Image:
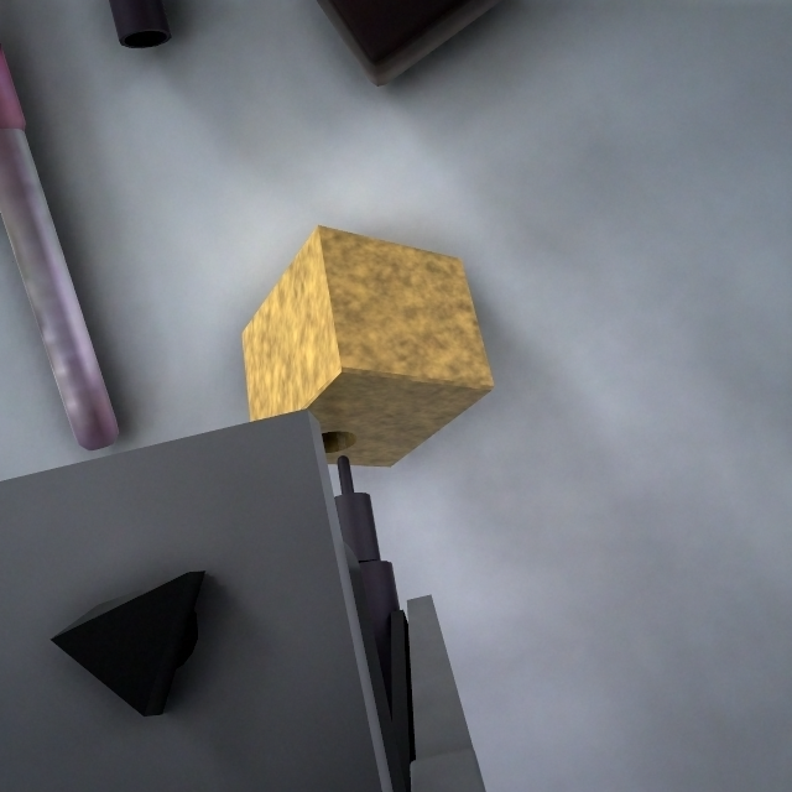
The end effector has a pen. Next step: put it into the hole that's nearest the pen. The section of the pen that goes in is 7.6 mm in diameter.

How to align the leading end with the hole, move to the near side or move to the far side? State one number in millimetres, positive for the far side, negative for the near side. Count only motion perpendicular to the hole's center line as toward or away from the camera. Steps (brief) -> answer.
Leading end at (342, 455), hole at (330, 442)
Gap along the axis ≈ 2.9 mm
Pushed straight in, it lands at (339, 441)
Its miss has a component of 0.1 px to the far side
Scale that way ≈ 2.11 px/mm
Offset = 0.1 / 2.11 = 0.0 mm
So: 0.0

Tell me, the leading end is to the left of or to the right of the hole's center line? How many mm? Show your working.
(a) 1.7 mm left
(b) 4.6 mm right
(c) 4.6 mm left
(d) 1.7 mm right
Leading end at (342, 455), hole at (330, 442)
Gap along the axis ≈ 2.9 mm
Pushed straight in, it lands at (339, 441)
Its miss has a component of 9.6 px right
Scale that way ≈ 5.5 px/mm
Offset = 9.6 / 5.5 = 1.7 mm
So: d
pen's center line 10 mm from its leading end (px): (350, 509)
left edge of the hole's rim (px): (303, 446)
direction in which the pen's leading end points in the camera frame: [-0.17, -0.90, 0.40]
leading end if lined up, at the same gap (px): (332, 457)
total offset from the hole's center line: 1.8 mm
